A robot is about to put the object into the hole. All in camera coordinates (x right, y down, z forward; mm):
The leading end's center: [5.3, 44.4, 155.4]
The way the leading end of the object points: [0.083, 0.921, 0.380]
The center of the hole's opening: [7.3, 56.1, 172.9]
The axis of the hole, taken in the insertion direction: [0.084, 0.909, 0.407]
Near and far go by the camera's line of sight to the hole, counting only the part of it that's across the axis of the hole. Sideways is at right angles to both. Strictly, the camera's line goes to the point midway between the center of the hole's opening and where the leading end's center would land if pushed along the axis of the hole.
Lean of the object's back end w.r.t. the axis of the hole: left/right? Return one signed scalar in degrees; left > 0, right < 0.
-0.1
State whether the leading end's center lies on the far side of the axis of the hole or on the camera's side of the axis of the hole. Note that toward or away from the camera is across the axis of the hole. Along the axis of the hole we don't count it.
camera's side
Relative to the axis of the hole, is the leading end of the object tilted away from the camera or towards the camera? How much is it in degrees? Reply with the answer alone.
towards, 1.7°
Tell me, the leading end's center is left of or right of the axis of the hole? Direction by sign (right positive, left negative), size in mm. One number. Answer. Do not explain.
-0.7
